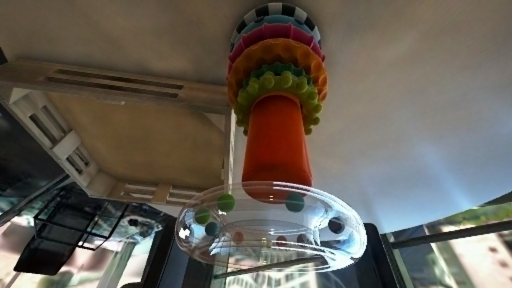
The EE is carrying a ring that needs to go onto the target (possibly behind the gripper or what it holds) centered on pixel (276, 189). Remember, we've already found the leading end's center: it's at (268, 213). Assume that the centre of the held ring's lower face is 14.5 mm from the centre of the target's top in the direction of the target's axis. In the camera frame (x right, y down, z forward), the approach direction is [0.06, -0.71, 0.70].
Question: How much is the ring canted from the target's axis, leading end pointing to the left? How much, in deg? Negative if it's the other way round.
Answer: 0
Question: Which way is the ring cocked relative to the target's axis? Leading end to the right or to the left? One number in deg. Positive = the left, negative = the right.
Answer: 0
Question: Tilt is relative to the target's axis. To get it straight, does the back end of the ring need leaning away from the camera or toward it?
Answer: Toward the camera
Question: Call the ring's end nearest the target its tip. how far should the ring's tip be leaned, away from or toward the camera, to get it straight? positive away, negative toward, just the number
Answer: +6°
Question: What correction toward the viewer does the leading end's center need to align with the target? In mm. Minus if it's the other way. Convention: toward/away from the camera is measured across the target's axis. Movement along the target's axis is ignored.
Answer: 0
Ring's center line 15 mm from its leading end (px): (267, 246)
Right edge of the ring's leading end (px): (343, 216)
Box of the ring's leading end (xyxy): [194, 177, 345, 233]
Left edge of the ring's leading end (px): (197, 211)
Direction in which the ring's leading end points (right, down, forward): [0.06, -0.78, 0.62]
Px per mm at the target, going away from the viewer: 1.0
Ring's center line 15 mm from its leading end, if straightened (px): (267, 245)
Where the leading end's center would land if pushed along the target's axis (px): (268, 188)
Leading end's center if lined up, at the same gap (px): (277, 214)
